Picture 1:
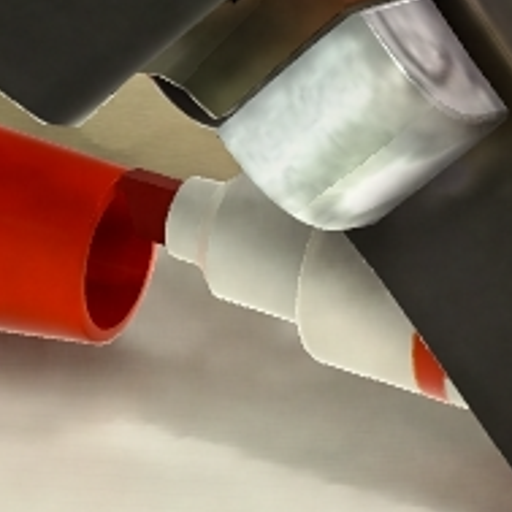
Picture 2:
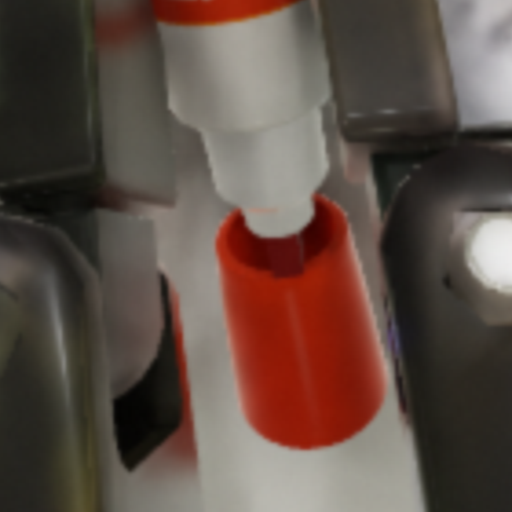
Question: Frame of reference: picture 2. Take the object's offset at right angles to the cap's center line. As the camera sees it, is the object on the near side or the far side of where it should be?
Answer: the near side

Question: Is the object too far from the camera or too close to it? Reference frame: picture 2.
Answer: Too close to the camera, by 6.4 mm.

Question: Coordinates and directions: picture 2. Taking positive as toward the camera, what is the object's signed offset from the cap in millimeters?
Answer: +6.4 mm

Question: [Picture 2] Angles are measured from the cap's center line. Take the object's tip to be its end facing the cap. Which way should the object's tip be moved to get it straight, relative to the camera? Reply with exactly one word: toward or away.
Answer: away

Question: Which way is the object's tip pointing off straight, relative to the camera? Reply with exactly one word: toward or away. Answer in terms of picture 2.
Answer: toward
